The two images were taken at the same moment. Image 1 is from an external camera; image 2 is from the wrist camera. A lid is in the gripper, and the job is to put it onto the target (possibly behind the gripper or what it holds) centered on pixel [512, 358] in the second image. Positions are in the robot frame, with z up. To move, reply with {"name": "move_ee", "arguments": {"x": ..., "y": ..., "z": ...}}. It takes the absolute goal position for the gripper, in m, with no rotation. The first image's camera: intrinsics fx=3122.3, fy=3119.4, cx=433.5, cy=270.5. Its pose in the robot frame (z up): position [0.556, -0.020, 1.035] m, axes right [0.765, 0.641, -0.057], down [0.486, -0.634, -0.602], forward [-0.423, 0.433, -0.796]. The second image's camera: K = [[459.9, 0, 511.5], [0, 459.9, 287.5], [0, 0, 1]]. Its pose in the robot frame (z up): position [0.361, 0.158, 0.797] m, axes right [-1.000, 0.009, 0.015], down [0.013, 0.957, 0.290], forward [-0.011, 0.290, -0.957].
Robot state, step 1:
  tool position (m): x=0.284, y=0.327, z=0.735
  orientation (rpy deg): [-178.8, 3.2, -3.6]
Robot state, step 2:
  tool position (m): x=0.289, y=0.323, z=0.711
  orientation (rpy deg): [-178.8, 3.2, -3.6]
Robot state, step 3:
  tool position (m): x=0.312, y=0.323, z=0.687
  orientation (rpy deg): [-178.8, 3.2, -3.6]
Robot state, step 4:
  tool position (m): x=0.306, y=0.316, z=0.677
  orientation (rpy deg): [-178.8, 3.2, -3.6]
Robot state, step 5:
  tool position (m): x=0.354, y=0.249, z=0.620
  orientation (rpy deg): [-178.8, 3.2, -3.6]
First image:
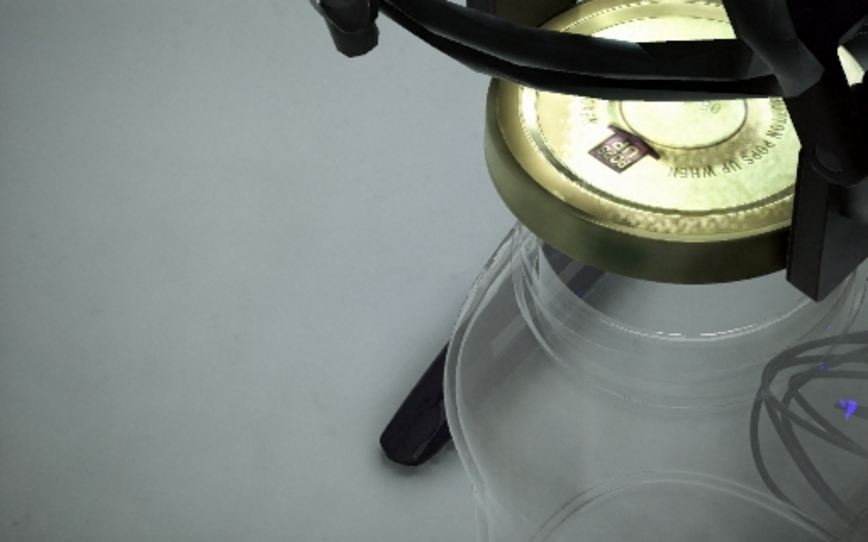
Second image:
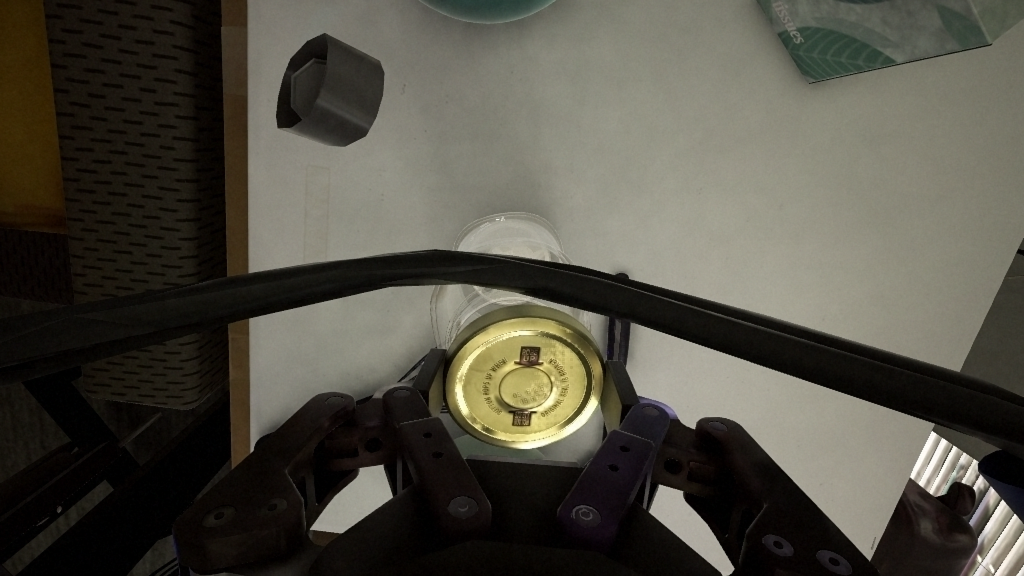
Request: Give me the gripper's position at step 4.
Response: x=0.306, y=0.316, z=0.677
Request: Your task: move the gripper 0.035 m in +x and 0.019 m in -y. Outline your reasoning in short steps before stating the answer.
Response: Now at x=0.354, y=0.249, z=0.620
Move by x=0.035, y=-0.019, z=0.000
x: 0.354 + 0.035 = 0.389
y: 0.249 - 0.019 = 0.230
z: 0.620 + 0.000 = 0.620
So: {"name": "move_ee", "arguments": {"x": 0.389, "y": 0.230, "z": 0.620}}
